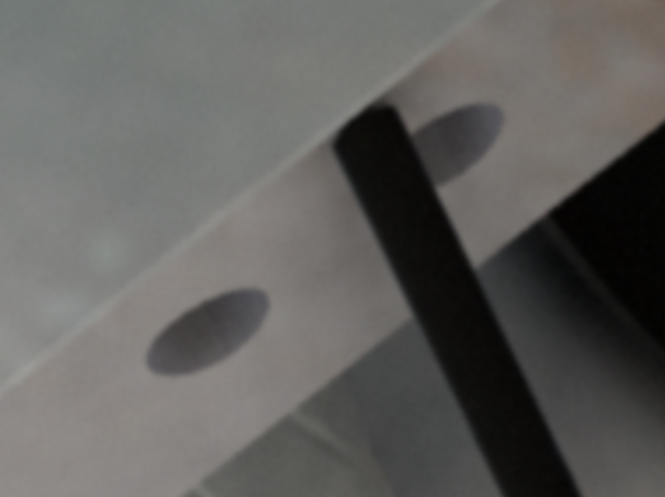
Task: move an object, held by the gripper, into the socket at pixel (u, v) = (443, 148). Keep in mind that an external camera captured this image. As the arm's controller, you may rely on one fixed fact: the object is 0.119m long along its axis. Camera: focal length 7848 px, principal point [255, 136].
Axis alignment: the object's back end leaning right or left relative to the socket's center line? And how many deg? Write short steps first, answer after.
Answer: Leading end at [365, 130]
20 mm back along its center line: [490, 388]
If it were straight, that would be at [492, 389]
The difference has a component of 1.2 px left
At about 16.33 px/mm, that's 1.2 / 16.33 = 0.1 mm
Its back end leans asin(0.1 / 20) = 0° that way
Answer: 0°
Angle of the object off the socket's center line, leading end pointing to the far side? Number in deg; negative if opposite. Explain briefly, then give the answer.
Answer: If it were straight, the object would be seen about 62° from end-on
It's seen about 61° from end-on
Its back end leans 62 - 61 = 1° to the near side, so its leading end points to the far side
Answer: +1
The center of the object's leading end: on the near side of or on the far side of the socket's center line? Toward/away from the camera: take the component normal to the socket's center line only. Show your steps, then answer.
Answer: Leading end at [365, 130], socket at [443, 148]
Gap along the axis ≈ 0.3 mm
Pushed straight in, it lands at [363, 126]
Its miss has a component of 54.8 px to the near side
Scale that way ≈ 7.47 px/mm
Offset = 54.8 / 7.47 = 7.3 mm
Answer: Near side
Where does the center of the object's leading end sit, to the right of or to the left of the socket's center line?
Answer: Left
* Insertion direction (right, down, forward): [-0.38, -0.79, 0.48]
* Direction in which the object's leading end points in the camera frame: [-0.37, -0.79, 0.49]
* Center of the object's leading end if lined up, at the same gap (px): [445, 152]
